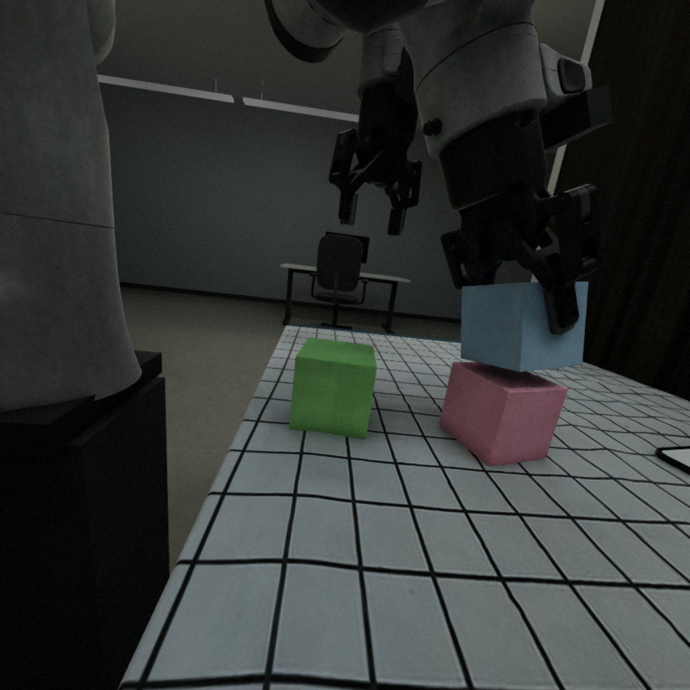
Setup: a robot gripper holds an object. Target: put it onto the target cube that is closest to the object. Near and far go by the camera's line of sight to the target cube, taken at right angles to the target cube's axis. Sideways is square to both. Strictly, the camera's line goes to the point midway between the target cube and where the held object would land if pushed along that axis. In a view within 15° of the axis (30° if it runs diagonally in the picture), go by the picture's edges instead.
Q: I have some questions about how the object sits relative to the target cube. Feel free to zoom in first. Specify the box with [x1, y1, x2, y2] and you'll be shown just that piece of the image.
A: [450, 250, 690, 490]
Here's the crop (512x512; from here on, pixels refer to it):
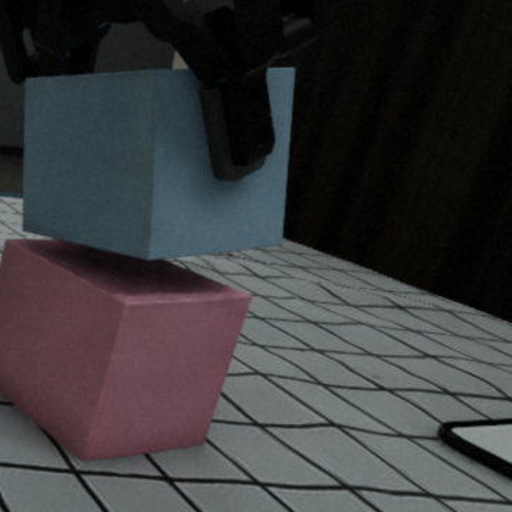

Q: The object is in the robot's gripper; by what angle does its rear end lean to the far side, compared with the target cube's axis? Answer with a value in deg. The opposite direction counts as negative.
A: 1

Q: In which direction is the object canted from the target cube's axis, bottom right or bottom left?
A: Right

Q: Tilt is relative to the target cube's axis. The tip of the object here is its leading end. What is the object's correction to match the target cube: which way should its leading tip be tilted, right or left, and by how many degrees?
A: Left, 11 degrees

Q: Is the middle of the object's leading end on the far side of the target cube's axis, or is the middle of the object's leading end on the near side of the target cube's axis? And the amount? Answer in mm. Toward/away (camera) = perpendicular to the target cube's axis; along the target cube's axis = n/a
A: Can't tell exactly from this view: probably between 2.0 mm to the near side and 9.0 mm to the far side. I'd look again from closer, or from another side.
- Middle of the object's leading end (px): (143, 238)
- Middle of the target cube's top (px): (121, 265)
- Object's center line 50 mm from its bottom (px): (148, 123)
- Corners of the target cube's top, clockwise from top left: (3, 238), (117, 238), (255, 296), (126, 301)
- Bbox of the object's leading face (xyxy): [21, 220, 284, 264]
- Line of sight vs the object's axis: 79 degrees
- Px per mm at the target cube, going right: 2.6
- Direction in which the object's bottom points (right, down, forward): [0.03, 0.99, 0.14]
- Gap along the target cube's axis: 12.8 mm
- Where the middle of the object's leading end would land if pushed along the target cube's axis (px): (136, 266)
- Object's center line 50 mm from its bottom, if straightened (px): (174, 125)
